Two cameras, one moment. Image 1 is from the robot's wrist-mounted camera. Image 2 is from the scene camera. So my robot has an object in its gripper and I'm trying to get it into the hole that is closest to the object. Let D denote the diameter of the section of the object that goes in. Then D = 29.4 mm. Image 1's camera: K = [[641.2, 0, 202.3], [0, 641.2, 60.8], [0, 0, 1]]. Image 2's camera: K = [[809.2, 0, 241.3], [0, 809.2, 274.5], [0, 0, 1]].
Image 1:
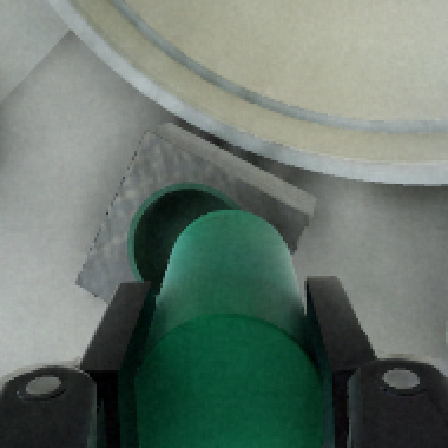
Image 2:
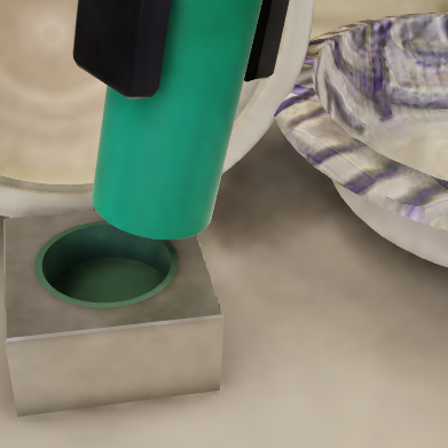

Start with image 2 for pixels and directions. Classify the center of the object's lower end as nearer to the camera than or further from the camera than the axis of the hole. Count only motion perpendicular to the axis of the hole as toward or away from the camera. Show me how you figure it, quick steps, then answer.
Image 2: leading end at [152, 207], hole at [107, 261]
Image 1: leading end at [230, 269], hole at [190, 249]
Let g be the gap along the axis, d the offset away from image 2's camera, and s the offset to the right in image 2
s ≈ 11.4 mm
In image 2 it looks 12.7 mm out along the axis: 0.79 g + 0.61 d - 0.02 s = 12.7
In image 1 it looks -3.0 mm out along the axis: 0.34 g - 0.93 d - 0.15 s = -3.0
Solving: g = 11.9 mm, d = 5.7 mm
=> further
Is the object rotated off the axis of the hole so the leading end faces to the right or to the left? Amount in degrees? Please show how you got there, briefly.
Leading end at [152, 207]
30 mm back along its center line: [173, 93]
If it were straight, that would be at [150, 93]
The difference has a component of 23.2 px to the right
At about 4.51 px/mm, that's 23.2 / 4.51 = 5.1 mm
Its rear end leans asin(5.1 / 30) = 10° that way, so its leading end points to the left
=> left, 10°
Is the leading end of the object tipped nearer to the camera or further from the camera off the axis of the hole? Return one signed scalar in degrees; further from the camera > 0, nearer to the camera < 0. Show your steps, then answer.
Leading end at [152, 207]
30 mm back along its center line: [173, 93]
If it were straight, that would be at [150, 93]
The difference has a component of 2.5 px further from the camera
At about 2.03 px/mm, that's 2.5 / 2.03 = 1.2 mm
Its rear end leans asin(1.2 / 30) = 2° that way, so its leading end points nearer to the camera
=> -2
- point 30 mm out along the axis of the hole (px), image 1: [158, 286]
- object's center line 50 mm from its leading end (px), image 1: [229, 379]
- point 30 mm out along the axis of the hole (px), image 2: [101, 154]
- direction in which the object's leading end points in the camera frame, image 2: [-0.22, 0.80, 0.55]
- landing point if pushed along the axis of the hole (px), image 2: [152, 245]
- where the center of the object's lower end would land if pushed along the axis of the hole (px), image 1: [238, 256]
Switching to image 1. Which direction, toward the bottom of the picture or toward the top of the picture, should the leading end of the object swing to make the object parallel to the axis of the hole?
down
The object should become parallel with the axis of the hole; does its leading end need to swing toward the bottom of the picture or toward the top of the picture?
down
